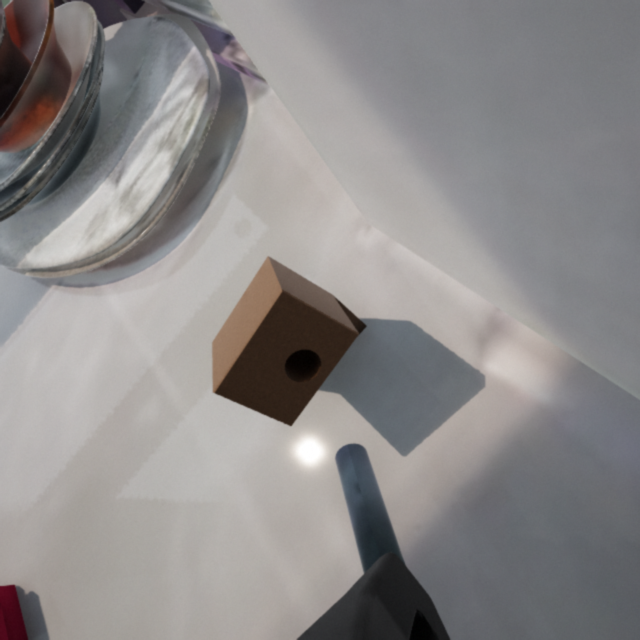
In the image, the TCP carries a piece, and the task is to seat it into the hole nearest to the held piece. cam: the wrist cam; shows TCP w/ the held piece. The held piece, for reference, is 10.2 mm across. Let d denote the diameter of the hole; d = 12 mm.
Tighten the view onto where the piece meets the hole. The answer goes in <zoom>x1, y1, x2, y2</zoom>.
<zoom>200, 290, 520, 610</zoom>
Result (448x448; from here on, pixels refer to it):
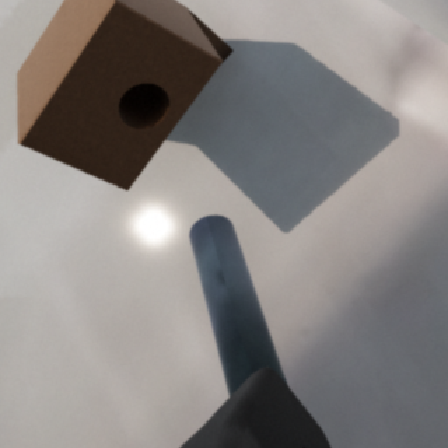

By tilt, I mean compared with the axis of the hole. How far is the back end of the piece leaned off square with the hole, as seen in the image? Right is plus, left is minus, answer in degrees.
-4.7°

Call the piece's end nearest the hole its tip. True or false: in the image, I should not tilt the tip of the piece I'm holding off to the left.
False

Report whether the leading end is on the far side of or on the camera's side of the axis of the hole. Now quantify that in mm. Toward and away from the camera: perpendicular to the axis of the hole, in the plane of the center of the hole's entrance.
24.7 mm to the far side

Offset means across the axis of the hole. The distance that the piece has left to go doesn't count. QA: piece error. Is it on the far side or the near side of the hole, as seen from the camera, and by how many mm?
Far side, 24.7 mm

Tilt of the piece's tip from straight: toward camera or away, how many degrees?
Toward, 4.5°

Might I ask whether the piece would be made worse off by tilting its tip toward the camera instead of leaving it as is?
Yes

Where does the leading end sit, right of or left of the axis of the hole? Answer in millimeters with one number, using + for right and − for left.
3.7

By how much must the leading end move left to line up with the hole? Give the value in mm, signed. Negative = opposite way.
3.7
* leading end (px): [210, 229]
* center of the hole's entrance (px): [144, 106]
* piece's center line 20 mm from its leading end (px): [233, 305]
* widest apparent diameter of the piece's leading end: 46 px
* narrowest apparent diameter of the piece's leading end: 32 px
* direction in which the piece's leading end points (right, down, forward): [-0.16, -0.49, 0.85]
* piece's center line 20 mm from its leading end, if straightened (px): [239, 297]
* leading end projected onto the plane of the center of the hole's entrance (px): [189, 179]
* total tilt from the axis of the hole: 6.5 degrees
